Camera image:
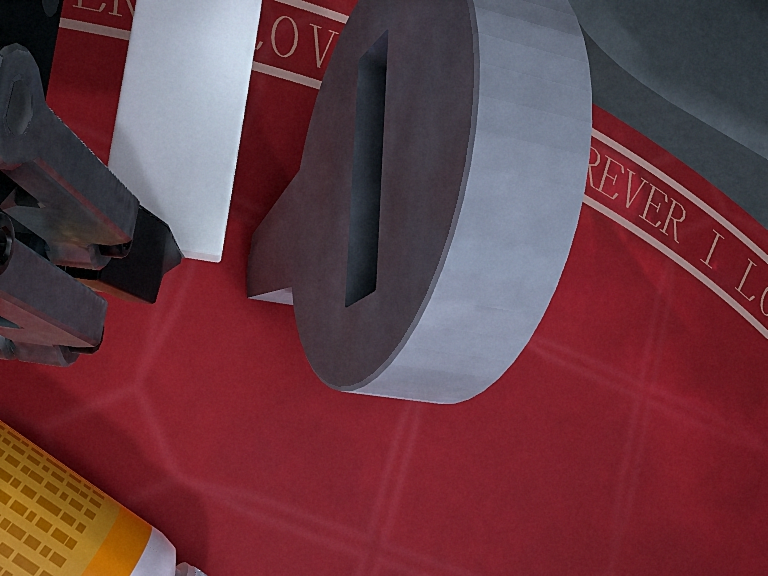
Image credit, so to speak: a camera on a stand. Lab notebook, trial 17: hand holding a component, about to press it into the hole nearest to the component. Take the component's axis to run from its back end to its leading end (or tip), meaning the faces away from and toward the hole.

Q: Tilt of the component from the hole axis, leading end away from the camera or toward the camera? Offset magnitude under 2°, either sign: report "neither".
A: toward
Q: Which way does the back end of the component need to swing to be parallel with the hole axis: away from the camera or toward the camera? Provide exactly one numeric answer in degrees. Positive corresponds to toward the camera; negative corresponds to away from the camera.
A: 14
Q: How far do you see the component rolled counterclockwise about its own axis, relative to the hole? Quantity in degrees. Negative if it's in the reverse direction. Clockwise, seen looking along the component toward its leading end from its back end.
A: -11
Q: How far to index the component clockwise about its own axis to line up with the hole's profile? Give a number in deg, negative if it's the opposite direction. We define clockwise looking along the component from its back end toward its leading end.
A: -11
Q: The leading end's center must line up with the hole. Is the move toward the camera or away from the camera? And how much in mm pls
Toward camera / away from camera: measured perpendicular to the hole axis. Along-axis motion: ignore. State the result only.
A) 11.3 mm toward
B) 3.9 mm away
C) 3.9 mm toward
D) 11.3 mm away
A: C
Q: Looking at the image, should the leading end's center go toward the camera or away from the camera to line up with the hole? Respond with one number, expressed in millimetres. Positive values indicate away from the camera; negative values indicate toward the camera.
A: -3.9
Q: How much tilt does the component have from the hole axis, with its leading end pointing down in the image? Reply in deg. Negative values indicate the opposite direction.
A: -2
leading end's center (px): [241, 131]
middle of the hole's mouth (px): [366, 167]
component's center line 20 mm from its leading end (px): [134, 112]
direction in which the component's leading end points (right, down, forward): [0.98, 0.16, 0.14]
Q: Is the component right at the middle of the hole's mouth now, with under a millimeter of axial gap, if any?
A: no
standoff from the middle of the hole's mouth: 25.0 mm
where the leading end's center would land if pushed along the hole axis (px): [361, 157]
